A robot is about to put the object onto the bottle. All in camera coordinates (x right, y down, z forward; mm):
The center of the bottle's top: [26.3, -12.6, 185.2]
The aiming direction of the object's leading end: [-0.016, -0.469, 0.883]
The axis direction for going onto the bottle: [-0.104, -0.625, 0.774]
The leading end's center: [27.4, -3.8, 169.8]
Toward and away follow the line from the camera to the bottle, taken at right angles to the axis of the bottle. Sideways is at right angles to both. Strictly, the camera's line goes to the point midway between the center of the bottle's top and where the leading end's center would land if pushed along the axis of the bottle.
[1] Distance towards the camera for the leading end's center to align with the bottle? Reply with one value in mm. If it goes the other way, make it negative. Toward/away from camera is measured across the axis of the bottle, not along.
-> -2.9
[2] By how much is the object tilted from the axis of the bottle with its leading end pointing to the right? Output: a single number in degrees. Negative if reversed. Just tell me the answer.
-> 0.5
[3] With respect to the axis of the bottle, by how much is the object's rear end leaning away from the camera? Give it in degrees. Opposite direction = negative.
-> -12.0
